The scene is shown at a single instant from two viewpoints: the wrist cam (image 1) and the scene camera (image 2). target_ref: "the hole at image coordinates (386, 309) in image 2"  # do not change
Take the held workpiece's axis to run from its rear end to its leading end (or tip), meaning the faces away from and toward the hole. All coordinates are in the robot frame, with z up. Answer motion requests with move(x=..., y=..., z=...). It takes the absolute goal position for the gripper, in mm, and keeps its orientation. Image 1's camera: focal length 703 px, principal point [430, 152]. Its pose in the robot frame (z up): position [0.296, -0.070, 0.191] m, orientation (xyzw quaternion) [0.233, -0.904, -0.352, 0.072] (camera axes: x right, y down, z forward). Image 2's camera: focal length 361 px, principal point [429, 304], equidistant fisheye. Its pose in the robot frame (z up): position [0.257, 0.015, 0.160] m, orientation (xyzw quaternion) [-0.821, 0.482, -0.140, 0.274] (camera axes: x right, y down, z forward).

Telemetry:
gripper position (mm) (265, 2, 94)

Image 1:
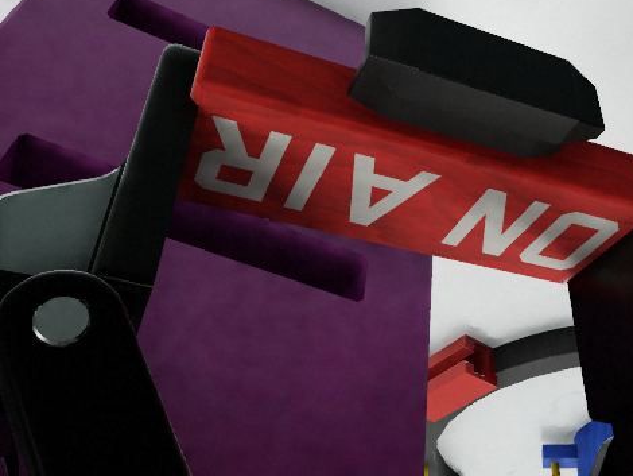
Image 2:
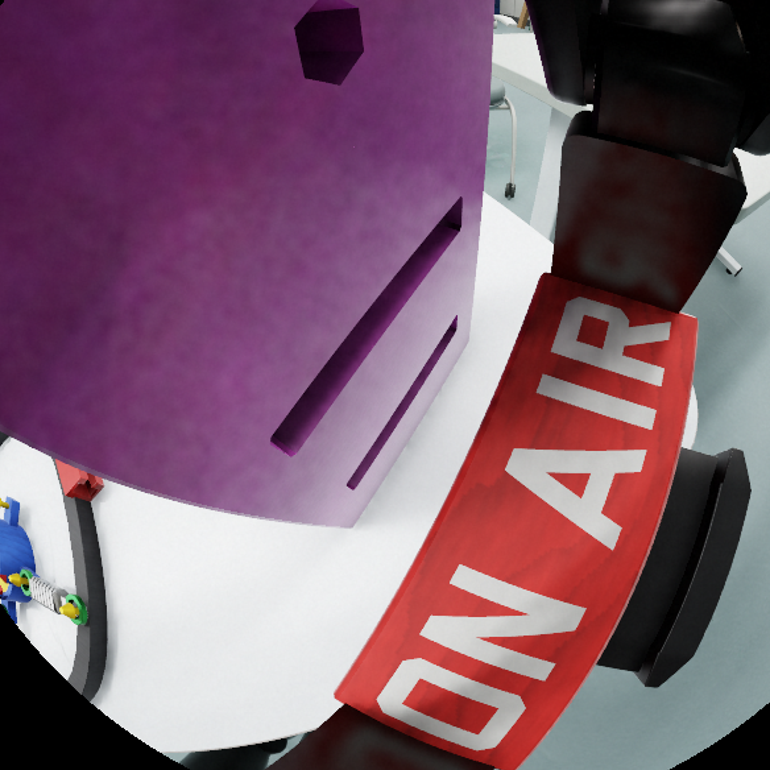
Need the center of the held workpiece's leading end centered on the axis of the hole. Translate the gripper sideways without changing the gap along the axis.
move(x=293, y=2, z=83)
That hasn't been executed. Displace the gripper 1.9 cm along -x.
move(x=246, y=2, z=94)
